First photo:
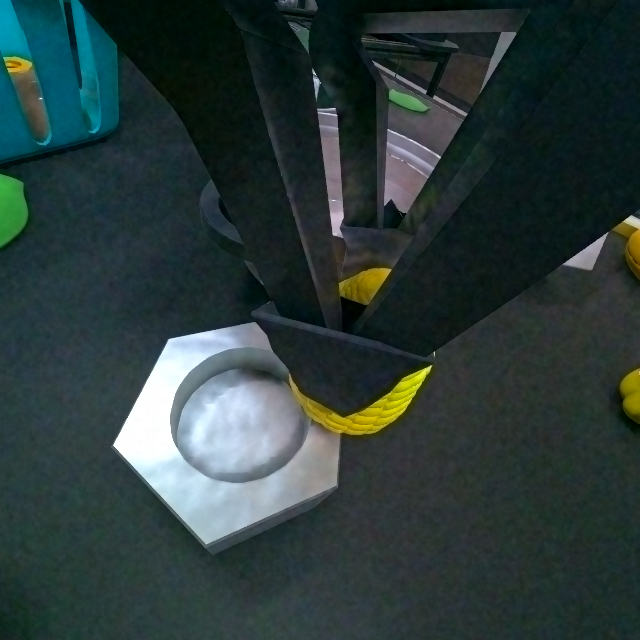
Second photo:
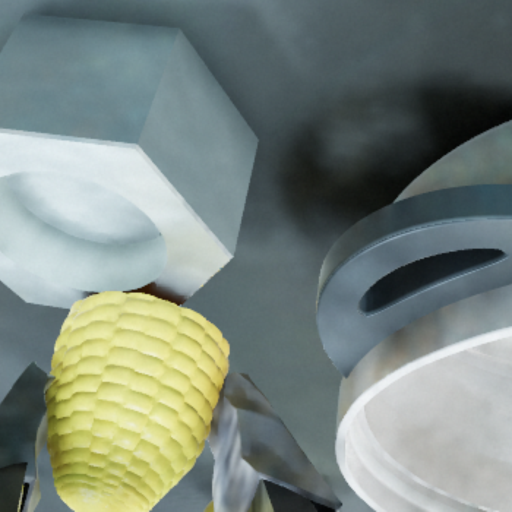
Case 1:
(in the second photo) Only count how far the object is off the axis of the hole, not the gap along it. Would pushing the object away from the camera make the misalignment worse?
Yes

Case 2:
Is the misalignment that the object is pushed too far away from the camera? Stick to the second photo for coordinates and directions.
Yes

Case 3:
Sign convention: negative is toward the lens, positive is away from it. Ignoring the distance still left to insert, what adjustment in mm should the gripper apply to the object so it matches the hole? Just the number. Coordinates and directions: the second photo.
-22.1

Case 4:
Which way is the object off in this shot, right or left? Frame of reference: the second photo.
It's off to the right.
